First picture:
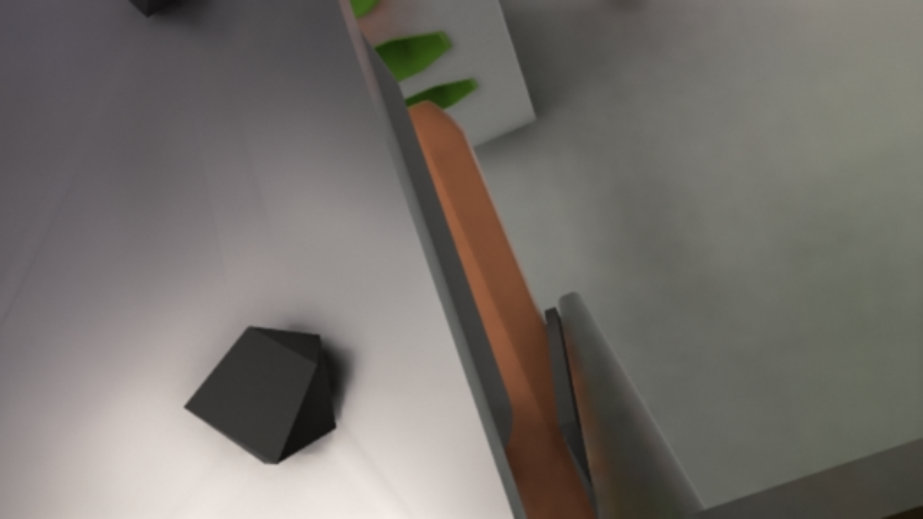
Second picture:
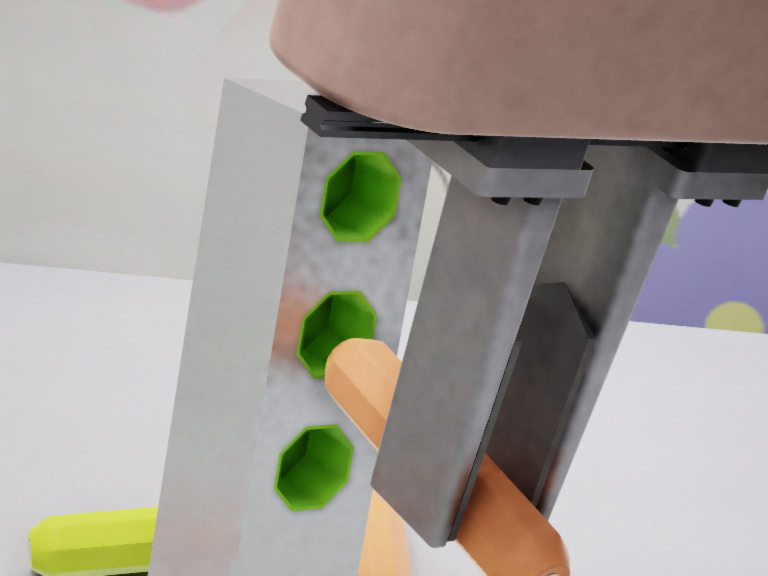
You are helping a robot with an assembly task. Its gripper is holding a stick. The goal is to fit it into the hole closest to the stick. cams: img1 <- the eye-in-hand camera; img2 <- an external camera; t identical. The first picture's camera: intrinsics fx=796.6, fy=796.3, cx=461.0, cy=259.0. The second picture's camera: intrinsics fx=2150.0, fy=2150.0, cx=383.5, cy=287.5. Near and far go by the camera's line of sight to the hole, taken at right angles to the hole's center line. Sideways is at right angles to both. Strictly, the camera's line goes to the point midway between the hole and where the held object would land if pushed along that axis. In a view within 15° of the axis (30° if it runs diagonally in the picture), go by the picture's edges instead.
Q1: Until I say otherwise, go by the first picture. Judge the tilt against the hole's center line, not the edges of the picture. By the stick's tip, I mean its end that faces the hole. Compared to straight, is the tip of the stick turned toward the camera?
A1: Yes

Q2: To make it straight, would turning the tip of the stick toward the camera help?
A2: No

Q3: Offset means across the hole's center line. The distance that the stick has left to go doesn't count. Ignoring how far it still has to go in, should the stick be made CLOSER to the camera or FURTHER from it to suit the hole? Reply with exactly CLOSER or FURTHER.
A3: CLOSER

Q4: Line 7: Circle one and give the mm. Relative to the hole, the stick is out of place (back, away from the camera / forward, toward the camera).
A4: Back, away from the camera, 3.6 mm

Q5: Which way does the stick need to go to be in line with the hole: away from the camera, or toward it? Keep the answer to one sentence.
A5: It needs to go toward the camera.

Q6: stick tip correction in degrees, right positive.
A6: 1.6

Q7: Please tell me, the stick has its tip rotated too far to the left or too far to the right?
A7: Too far to the left.

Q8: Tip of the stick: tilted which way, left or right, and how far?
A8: 1.6° to the left
